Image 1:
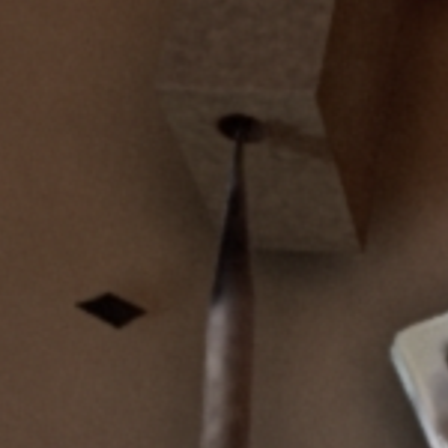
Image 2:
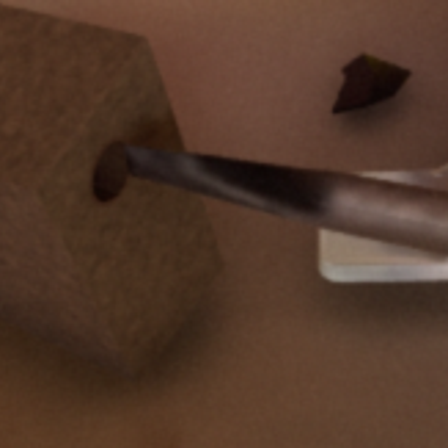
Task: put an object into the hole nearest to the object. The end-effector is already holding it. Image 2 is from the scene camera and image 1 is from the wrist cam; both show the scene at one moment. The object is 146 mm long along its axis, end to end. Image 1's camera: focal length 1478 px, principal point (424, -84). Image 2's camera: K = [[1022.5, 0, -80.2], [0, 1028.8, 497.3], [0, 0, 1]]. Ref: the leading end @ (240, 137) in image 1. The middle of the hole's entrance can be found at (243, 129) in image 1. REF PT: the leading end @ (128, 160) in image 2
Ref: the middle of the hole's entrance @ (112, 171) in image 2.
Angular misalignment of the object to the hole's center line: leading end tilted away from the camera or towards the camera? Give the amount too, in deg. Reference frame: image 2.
towards, 7°
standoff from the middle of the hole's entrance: 2.3 mm
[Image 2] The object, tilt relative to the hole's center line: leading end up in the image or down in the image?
down
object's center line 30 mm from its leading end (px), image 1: (227, 407)
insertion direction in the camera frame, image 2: [-0.68, -0.44, 0.59]
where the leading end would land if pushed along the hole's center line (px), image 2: (109, 154)
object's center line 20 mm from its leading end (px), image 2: (335, 201)
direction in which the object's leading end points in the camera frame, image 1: [-0.03, -0.79, 0.61]
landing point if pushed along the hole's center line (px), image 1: (244, 119)
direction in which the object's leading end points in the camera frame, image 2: [-0.78, -0.35, 0.52]
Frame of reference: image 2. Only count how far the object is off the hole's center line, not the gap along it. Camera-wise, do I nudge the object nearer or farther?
farther
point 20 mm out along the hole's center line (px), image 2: (293, 231)
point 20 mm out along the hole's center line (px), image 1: (205, 293)
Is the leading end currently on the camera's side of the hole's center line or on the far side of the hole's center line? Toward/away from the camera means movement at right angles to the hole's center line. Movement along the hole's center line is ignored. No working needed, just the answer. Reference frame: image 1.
camera's side
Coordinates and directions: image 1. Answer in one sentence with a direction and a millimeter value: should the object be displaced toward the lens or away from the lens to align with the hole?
It should be displaced 2.0 mm away from the lens.
